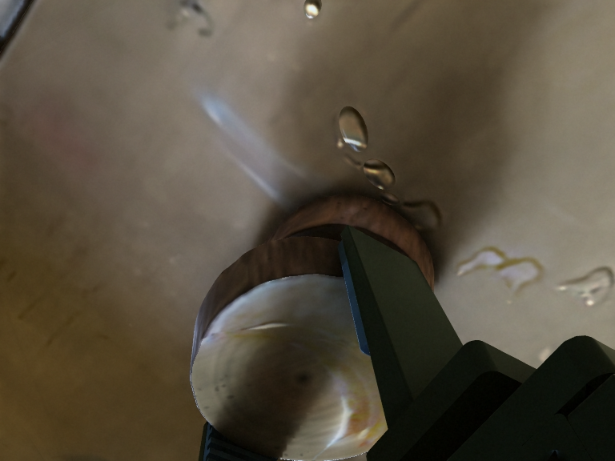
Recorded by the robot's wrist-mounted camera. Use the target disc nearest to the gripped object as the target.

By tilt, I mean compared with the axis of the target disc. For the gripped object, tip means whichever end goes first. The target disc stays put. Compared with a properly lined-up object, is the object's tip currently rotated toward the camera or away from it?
The tip is rotated 5° away from the camera.
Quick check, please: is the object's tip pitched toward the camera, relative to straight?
No
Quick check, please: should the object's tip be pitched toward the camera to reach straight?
Yes
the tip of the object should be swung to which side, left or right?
right
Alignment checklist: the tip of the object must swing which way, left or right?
right
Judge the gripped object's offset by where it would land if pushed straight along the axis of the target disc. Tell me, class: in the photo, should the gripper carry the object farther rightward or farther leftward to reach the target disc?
It should carry it farther rightward.
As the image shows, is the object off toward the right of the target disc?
No
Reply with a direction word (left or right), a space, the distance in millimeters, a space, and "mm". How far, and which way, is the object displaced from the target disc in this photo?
left 2.0 mm
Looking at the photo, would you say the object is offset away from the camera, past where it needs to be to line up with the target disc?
Yes
